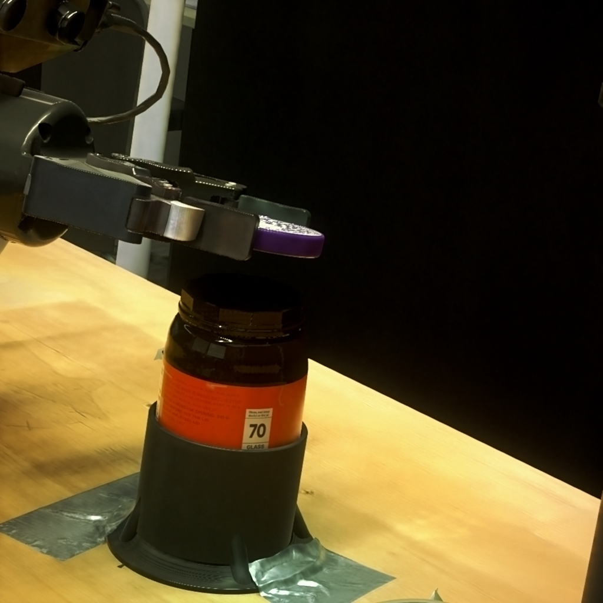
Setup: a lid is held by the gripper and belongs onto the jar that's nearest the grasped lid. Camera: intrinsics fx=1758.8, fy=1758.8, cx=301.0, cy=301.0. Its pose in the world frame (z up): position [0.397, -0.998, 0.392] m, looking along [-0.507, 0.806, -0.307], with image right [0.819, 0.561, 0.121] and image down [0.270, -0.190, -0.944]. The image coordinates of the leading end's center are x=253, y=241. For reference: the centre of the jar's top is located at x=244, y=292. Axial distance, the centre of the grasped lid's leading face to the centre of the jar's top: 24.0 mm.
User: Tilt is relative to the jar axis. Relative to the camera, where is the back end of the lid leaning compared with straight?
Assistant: Away from the camera
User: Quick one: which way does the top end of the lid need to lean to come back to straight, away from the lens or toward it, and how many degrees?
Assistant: Toward the lens, 10°
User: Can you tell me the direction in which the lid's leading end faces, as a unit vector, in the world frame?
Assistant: [0.02, -0.19, -0.98]
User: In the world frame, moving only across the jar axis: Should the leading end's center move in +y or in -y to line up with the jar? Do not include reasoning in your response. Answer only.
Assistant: -y
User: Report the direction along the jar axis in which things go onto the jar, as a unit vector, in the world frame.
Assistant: [0.00, 0.00, -1.00]
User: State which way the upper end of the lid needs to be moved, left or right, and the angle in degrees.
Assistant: Left, 5 degrees
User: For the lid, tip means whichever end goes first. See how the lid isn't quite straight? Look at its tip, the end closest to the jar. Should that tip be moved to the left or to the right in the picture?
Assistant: Right
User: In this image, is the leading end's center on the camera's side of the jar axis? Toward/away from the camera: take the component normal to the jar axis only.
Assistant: no
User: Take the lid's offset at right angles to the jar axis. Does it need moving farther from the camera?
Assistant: No.
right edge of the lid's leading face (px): x=320, y=255
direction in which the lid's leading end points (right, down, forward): [-0.21, 0.97, 0.14]
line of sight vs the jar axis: 72°
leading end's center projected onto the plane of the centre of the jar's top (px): x=247, y=289
